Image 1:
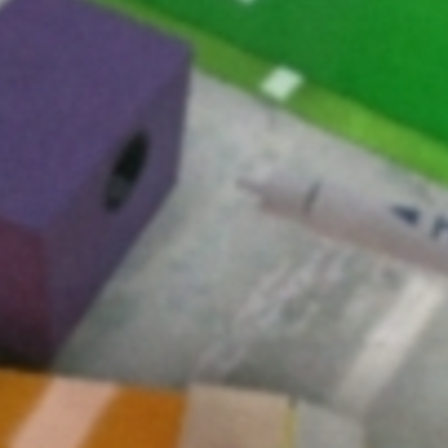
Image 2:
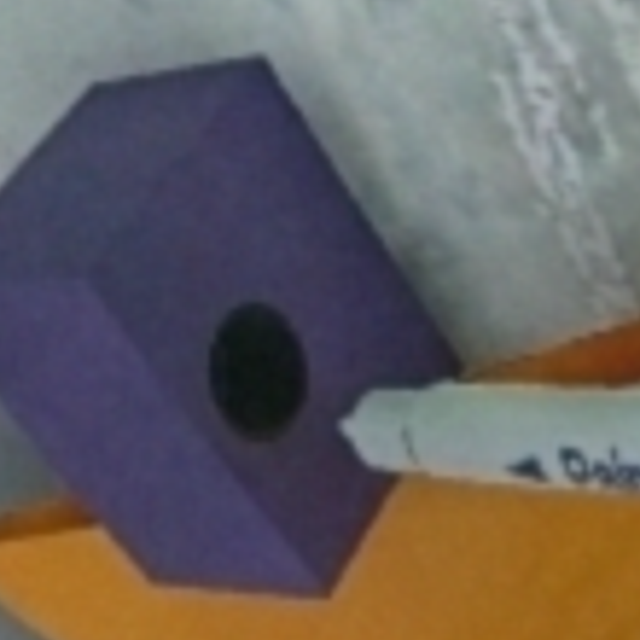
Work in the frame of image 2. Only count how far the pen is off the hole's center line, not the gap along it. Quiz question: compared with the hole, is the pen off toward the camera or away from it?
Toward it
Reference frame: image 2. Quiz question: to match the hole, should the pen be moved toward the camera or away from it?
Away from it
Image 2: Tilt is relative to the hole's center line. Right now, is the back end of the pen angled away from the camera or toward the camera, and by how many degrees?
Toward the camera, 6 degrees
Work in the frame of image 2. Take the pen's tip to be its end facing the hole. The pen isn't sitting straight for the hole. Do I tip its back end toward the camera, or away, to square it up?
Away
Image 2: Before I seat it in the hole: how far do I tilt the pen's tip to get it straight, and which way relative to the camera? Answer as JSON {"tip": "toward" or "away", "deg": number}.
{"tip": "toward", "deg": 6}
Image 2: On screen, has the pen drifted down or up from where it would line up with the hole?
Down
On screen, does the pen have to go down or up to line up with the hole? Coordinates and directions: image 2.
Up
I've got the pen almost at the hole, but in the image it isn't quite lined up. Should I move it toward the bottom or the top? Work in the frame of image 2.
top
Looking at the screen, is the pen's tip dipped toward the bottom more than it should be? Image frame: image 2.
No
